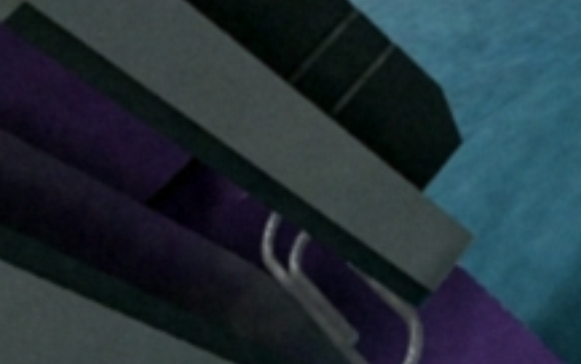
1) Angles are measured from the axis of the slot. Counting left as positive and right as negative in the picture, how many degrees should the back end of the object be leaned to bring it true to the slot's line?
7°
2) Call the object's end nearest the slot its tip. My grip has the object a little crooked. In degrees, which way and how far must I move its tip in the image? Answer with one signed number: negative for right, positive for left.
-7°
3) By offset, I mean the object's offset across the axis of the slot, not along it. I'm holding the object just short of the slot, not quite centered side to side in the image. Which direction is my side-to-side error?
Rightward.
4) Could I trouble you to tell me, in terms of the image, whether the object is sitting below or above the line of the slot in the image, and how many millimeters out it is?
Below, 3.1 mm
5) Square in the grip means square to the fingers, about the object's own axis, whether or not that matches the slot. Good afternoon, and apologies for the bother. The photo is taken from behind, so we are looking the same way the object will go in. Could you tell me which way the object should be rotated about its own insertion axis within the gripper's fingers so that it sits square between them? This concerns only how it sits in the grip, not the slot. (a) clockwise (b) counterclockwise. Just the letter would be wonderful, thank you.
a
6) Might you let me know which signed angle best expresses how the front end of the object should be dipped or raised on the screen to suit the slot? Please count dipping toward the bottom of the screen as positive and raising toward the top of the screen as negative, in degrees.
+8°
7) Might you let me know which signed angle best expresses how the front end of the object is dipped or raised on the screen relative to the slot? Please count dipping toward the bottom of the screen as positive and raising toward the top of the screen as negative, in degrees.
-8°
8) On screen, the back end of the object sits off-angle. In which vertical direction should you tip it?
Up
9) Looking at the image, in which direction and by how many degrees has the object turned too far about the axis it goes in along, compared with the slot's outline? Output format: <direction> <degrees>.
counterclockwise 20
